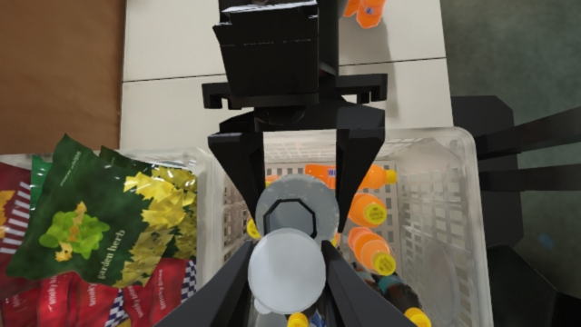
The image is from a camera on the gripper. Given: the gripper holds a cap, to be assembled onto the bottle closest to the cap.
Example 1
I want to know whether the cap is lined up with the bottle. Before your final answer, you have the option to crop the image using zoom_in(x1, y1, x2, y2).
zoom_in(180, 107, 400, 327)
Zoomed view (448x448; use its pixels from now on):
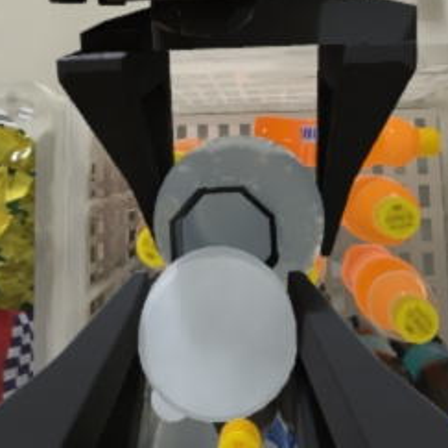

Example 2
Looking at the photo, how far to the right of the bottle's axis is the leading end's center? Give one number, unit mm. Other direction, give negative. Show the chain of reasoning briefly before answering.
Leading end at [218, 319], bottle at [222, 241]
Gap along the axis ≈ 3.9 mm
Pushed straight on, it lands at [220, 313]
Its miss has a component of 2.6 px to the left
Scale that way ≈ 4.62 px/mm
Offset = 2.6 / 4.62 = 0.6 mm
Answer: -0.6

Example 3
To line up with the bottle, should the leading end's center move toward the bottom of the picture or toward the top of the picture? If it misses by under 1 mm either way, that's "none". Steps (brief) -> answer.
Leading end at [218, 319], bottle at [222, 241]
Gap along the axis ≈ 3.9 mm
Pushed straight on, it lands at [220, 313]
Its miss has a component of 72.6 px toward the bottom of the picture
Scale that way ≈ 4.8 px/mm
Offset = 72.6 / 4.8 = 15.1 mm
Answer: up

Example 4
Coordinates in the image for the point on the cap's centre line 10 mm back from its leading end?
[217, 336]

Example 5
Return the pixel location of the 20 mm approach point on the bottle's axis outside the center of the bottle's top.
[212, 257]

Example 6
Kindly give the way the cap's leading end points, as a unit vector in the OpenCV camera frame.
[-0.01, 0.09, 1.00]

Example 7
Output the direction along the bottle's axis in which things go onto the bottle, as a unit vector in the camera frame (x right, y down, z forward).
[0.09, 0.10, 0.99]

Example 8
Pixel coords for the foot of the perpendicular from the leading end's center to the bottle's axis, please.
[220, 244]

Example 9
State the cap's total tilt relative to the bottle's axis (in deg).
5
